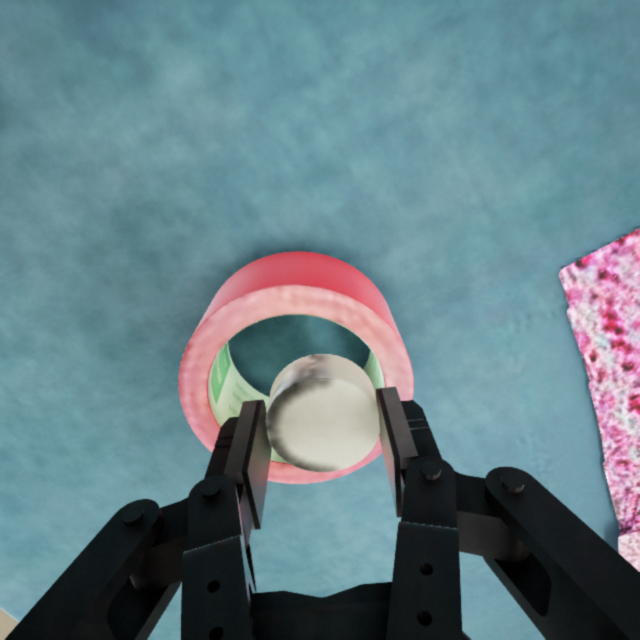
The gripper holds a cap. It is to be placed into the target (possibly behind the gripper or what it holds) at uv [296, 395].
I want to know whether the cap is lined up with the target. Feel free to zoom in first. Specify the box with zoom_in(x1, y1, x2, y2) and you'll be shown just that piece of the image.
zoom_in(170, 200, 550, 580)
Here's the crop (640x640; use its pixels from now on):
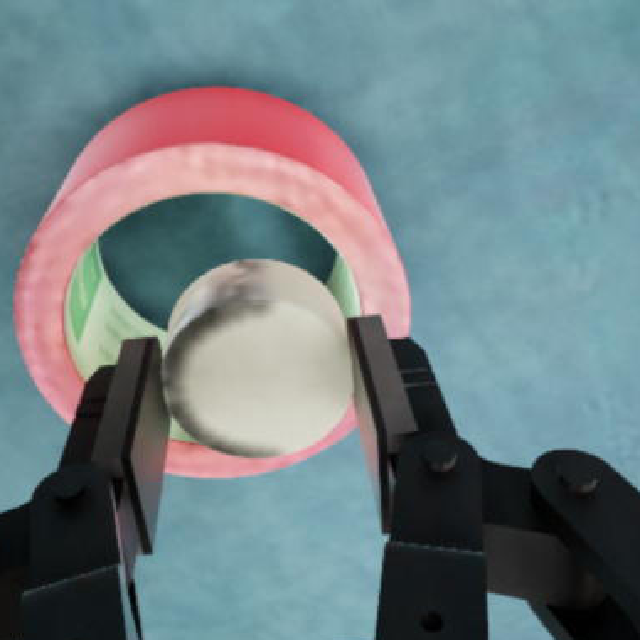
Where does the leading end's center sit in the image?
[256, 335]
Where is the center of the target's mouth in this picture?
[213, 329]
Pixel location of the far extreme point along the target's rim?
[213, 446]
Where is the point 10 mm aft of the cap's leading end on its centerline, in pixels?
[257, 361]
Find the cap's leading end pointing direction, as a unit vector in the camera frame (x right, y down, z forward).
[-0.01, -0.39, 0.92]
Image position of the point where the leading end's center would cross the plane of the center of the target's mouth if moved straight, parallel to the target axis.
[255, 302]
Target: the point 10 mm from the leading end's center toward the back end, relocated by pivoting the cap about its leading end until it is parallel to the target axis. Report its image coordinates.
[257, 362]
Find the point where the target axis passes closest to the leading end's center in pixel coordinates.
[211, 364]
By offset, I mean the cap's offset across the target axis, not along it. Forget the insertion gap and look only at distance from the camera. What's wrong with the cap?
Too close to the camera.
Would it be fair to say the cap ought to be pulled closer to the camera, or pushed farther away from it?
pushed
